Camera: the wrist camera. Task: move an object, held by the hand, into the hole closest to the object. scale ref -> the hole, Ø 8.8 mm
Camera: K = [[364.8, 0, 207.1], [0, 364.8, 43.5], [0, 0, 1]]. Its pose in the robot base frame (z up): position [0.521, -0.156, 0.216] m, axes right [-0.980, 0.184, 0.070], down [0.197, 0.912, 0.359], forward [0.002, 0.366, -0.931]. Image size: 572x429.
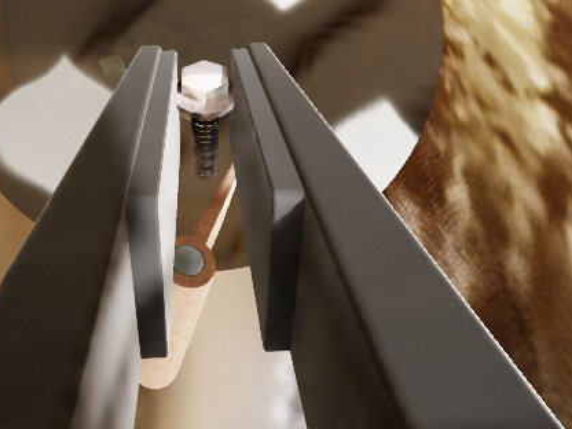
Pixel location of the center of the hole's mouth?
(187, 259)
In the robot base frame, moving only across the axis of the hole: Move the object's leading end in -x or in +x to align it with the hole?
-x
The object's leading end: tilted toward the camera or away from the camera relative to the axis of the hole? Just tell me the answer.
away
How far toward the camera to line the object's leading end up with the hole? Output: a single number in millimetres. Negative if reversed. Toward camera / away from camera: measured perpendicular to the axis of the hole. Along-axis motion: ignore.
-3.2
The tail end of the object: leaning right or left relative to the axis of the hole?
left
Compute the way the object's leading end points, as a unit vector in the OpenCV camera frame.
[0.00, 0.84, 0.54]
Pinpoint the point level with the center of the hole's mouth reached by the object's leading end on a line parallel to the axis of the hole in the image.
(174, 266)
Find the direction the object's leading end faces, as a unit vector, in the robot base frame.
[0.17, 0.97, -0.20]
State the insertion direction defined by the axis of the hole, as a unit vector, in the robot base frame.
[0.43, 0.90, 0.00]
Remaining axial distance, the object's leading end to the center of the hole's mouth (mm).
30.5 mm
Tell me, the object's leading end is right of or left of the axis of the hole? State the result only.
left
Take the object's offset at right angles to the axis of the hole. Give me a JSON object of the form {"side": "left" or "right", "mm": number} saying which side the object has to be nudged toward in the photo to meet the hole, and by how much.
{"side": "right", "mm": 2.6}
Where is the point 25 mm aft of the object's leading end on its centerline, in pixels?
(204, 85)
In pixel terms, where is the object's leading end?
(205, 171)
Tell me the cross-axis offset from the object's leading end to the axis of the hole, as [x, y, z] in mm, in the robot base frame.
[-3.1, 1.5, -2.4]
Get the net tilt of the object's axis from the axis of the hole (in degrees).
19.3°
